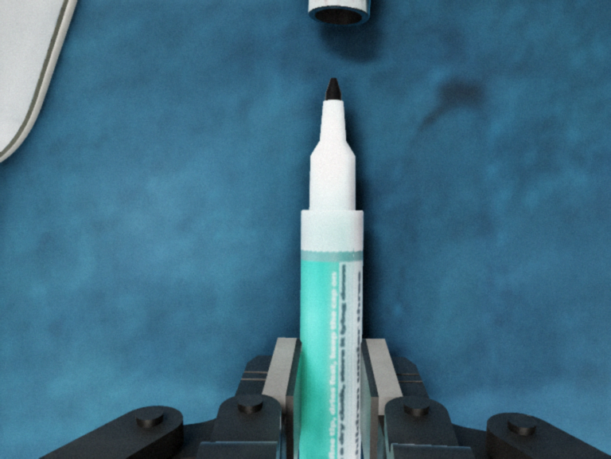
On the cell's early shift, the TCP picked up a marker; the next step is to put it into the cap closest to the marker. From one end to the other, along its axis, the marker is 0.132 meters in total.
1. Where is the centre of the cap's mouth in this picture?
(338, 16)
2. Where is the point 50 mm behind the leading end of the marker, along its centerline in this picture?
(331, 271)
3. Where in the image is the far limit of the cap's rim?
(337, 24)
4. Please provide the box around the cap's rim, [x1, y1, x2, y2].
[314, 8, 362, 24]
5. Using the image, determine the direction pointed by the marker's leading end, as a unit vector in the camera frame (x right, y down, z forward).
[0.01, -1.00, -0.03]
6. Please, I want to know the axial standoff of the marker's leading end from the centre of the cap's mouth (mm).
16.4 mm
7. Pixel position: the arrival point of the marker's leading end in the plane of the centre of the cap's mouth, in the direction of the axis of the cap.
(338, 14)
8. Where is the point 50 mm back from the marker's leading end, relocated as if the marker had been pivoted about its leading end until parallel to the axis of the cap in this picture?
(319, 271)
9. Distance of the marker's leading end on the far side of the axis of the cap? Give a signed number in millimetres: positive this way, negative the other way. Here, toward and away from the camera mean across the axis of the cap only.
-2.0
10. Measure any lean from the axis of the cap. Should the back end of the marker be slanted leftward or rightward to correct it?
It should be slanted leftward.
